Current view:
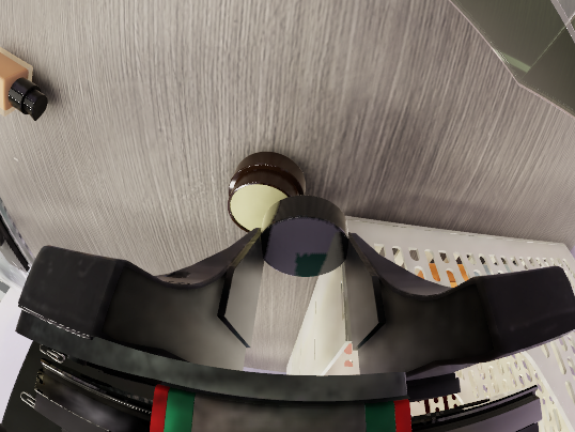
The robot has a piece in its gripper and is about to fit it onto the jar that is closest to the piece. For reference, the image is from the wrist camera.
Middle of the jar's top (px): (261, 212)
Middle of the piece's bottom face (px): (304, 228)
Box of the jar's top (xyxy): [226, 182, 297, 237]
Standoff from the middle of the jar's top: 8.6 mm
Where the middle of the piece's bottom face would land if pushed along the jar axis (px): (305, 217)
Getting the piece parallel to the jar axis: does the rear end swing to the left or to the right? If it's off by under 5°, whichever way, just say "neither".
neither
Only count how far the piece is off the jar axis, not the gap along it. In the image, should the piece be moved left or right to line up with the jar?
Left
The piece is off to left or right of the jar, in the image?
Right
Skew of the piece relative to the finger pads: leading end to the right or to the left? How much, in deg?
0°
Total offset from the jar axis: 24.4 mm
